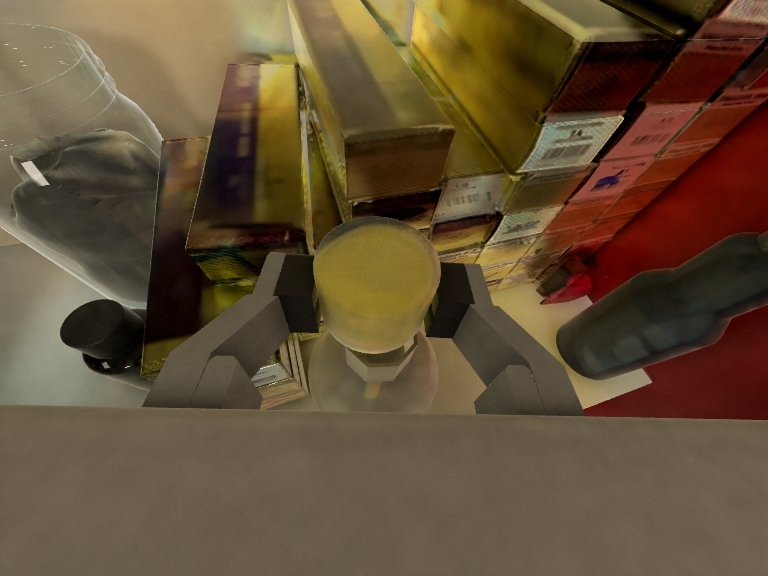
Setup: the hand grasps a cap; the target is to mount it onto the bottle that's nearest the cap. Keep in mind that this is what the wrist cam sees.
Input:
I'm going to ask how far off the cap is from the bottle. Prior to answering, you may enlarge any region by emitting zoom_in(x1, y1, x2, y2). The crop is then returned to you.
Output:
zoom_in(270, 230, 460, 420)
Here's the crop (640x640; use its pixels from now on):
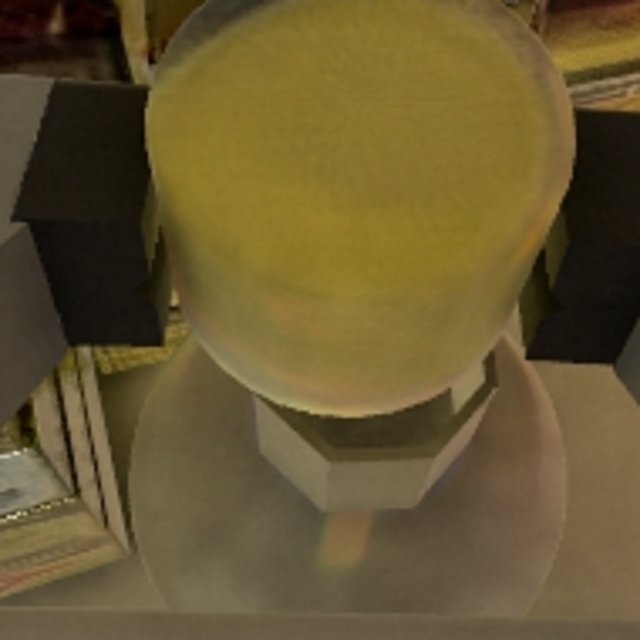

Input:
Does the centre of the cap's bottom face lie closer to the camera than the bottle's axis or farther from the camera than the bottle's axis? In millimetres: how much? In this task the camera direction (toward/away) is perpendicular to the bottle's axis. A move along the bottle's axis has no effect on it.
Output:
farther, 3 mm

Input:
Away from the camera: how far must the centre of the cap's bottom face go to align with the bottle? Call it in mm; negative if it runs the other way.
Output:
-3

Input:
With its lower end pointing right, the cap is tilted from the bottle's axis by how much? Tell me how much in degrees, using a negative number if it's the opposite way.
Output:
0

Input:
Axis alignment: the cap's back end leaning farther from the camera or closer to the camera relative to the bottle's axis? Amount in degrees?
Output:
farther, 1 deg

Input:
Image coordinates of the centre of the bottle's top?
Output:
(374,342)

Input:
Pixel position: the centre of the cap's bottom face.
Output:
(347,255)

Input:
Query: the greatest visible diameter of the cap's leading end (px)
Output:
343 px

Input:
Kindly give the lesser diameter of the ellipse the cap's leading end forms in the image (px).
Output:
301 px

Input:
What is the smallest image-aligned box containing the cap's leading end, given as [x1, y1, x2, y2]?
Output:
[174, 118, 516, 421]

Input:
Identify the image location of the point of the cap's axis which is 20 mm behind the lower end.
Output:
(360,137)

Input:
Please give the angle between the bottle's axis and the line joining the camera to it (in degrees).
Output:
23 deg

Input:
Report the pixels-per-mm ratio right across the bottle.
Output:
9.1

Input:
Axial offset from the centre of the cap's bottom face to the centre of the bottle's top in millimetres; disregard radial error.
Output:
15 mm

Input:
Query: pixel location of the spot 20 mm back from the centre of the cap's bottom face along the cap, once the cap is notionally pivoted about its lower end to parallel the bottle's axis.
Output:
(359,139)

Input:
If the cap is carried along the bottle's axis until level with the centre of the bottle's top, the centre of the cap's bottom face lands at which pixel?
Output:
(341,316)
